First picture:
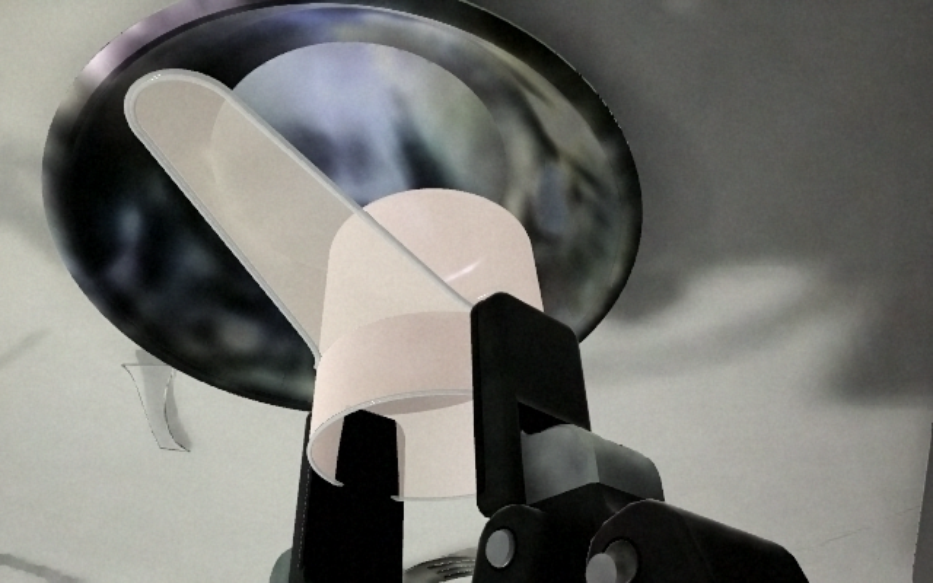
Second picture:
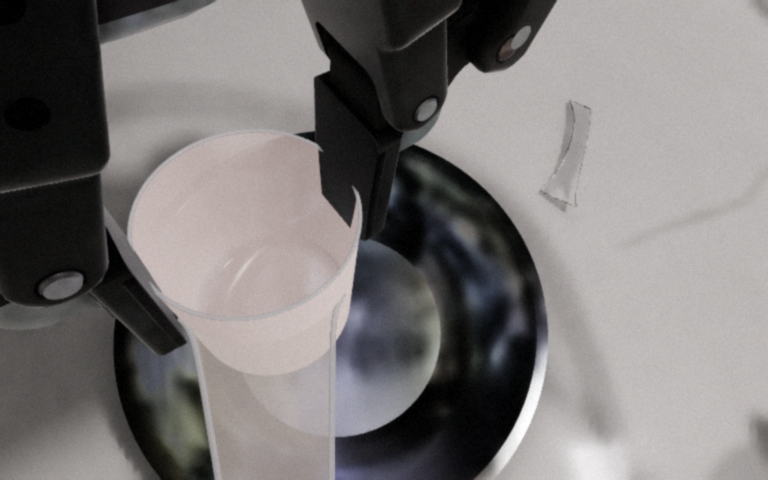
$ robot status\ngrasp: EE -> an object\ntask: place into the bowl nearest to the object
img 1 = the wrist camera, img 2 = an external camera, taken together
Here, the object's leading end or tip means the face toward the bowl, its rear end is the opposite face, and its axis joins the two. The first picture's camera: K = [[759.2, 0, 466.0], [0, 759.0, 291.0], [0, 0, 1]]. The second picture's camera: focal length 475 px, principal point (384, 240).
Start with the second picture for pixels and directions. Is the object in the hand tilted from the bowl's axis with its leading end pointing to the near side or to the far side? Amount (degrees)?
6° to the near side
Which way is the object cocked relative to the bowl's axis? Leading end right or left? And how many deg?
2° left
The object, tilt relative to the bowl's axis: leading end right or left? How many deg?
2° left
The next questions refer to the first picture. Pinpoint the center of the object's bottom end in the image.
(431, 251)
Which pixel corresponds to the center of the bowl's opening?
(353, 256)
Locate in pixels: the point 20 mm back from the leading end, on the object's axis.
(434, 327)
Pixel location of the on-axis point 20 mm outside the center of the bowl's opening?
(348, 322)
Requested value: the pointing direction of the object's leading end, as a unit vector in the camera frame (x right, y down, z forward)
[-0.06, -0.81, 0.58]
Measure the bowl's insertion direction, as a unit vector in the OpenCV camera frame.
[-0.04, -0.74, 0.67]
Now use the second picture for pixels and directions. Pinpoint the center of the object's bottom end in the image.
(275, 303)
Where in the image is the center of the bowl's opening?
(338, 304)
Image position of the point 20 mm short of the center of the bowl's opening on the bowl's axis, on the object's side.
(337, 284)
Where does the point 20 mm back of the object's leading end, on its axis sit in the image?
(266, 273)
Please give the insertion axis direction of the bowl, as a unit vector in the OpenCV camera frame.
[-0.07, 0.41, 0.91]
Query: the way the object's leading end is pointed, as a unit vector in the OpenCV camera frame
[-0.08, 0.51, 0.86]
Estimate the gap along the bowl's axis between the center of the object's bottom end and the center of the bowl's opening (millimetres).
4
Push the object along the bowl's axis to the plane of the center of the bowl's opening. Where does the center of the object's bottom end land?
(277, 307)
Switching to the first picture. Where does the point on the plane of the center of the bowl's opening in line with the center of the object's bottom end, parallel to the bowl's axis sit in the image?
(430, 237)
